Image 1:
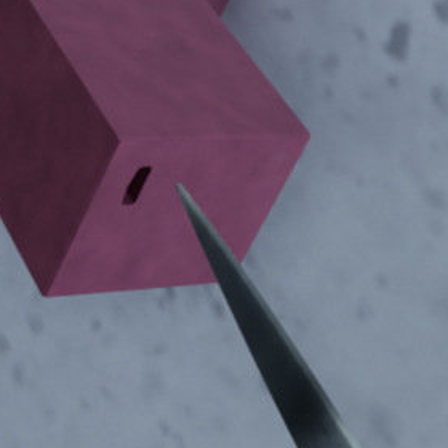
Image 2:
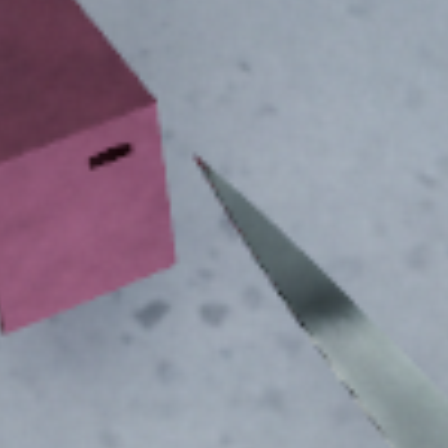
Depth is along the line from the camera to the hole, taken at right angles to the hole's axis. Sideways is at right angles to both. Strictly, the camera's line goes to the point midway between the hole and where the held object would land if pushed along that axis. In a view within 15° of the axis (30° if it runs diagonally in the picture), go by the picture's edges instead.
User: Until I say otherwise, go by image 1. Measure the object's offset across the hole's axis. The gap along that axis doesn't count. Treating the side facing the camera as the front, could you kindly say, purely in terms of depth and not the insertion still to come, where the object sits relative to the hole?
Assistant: In front of it
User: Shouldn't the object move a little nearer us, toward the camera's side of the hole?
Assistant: No
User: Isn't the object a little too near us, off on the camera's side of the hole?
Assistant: Yes
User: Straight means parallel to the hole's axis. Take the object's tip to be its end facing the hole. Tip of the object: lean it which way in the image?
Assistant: Left
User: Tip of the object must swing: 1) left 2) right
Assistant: 1
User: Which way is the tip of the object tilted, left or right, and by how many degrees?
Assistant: Right, 3.8 degrees
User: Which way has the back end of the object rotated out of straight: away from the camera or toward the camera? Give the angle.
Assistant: Toward the camera, 2.6°
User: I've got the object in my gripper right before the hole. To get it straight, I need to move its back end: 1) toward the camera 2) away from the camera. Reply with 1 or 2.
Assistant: 2
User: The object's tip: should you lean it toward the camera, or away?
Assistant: toward
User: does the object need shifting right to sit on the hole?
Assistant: no
